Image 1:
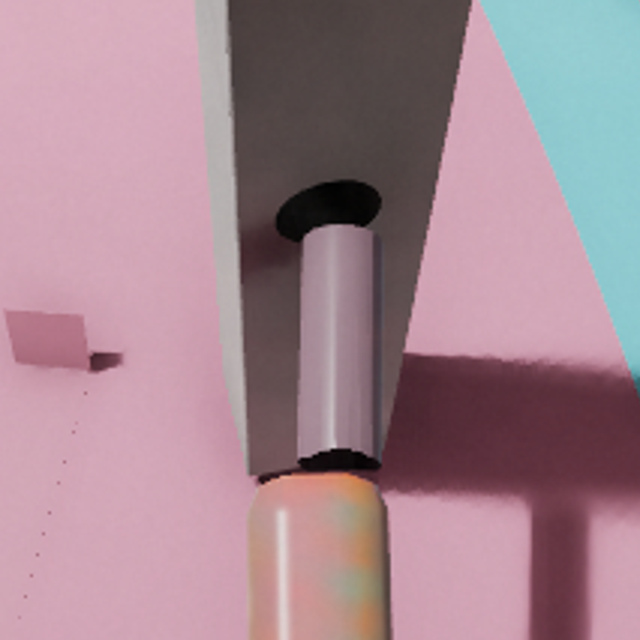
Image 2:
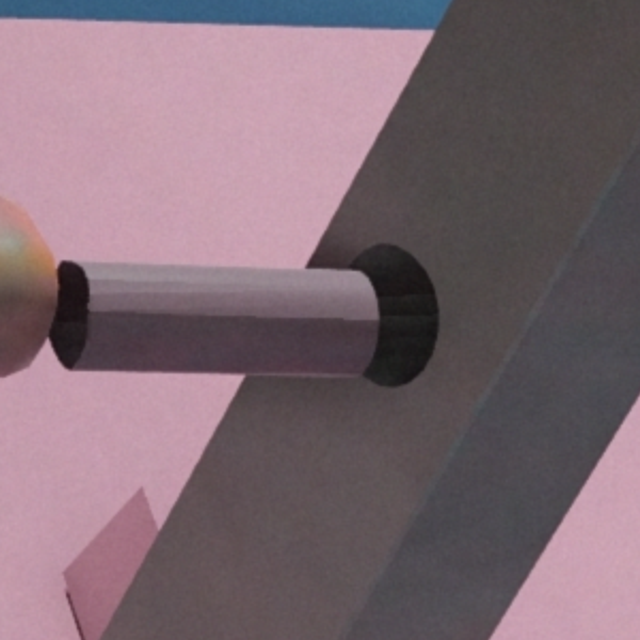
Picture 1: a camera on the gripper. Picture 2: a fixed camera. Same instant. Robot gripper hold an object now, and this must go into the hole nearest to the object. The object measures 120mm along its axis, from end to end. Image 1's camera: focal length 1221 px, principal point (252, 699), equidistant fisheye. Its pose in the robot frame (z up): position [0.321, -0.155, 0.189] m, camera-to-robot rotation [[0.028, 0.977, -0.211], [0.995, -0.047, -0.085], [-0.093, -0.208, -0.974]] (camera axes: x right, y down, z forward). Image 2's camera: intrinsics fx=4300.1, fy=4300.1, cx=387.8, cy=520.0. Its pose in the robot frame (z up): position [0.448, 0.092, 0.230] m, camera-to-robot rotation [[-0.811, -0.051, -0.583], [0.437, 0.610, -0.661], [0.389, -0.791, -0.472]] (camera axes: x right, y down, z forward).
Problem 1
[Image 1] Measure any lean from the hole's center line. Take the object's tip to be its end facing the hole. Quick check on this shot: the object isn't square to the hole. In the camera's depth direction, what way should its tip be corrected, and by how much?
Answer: Away from the camera, 5°

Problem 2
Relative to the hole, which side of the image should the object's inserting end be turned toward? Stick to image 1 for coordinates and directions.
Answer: Left

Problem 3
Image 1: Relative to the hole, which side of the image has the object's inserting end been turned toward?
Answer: Right

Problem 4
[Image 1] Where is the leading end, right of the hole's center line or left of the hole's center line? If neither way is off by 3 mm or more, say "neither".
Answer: neither

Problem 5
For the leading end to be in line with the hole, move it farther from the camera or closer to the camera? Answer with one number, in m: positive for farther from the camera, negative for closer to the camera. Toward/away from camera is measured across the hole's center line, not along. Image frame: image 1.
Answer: 0.000
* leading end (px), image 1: (342, 241)
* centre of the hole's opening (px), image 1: (328, 212)
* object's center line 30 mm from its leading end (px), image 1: (349, 500)
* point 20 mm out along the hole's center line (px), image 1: (374, 363)
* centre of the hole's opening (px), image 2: (387, 315)
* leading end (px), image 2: (355, 323)
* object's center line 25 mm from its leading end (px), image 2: (82, 322)
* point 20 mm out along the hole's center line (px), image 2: (208, 323)
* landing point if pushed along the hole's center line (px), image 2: (390, 322)
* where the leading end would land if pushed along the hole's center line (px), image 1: (333, 213)

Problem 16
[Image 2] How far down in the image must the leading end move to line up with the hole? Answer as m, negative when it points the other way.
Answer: -0.001

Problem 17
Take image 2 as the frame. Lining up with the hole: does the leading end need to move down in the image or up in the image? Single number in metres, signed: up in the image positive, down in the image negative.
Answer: 0.001
